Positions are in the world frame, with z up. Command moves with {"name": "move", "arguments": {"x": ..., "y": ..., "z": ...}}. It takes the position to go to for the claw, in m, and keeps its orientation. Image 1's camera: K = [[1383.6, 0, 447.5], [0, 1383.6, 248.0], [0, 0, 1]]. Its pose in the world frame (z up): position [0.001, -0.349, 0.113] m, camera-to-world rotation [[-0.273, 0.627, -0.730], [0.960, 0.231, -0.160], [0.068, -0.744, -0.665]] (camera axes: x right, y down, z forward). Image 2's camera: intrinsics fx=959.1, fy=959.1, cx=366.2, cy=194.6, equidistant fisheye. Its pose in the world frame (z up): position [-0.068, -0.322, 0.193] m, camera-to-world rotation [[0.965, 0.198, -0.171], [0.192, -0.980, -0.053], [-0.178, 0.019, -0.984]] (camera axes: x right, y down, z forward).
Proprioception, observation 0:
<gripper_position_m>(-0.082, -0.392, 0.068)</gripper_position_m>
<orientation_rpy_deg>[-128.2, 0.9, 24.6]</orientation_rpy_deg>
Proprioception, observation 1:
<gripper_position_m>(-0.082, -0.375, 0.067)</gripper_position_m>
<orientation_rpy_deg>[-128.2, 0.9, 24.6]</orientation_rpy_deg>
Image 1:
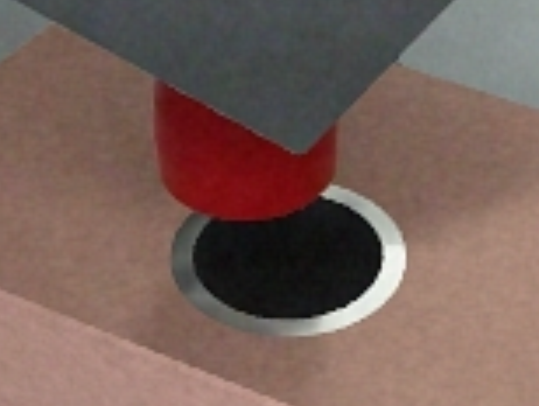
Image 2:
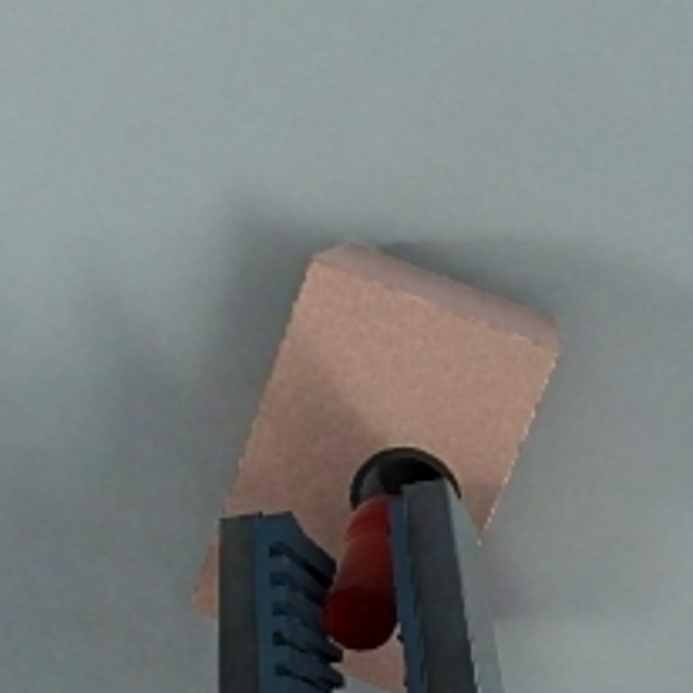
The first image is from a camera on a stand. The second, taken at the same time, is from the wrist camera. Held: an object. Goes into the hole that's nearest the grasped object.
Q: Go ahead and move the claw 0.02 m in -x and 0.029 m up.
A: {"name": "move", "arguments": {"x": -0.102, "y": -0.375, "z": 0.096}}
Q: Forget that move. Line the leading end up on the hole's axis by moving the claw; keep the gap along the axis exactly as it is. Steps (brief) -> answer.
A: Now at (-0.082, -0.375, 0.067)
Move by (0.001, 0.004, 0.000)
x: -0.082 + 0.001 = -0.081
y: -0.375 + 0.004 = -0.371
z: 0.067 + 0.000 = 0.067
Final answer: {"name": "move", "arguments": {"x": -0.081, "y": -0.371, "z": 0.067}}
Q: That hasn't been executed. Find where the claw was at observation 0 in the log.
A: (-0.082, -0.392, 0.068)
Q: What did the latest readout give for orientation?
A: [-128.2, 0.9, 24.6]
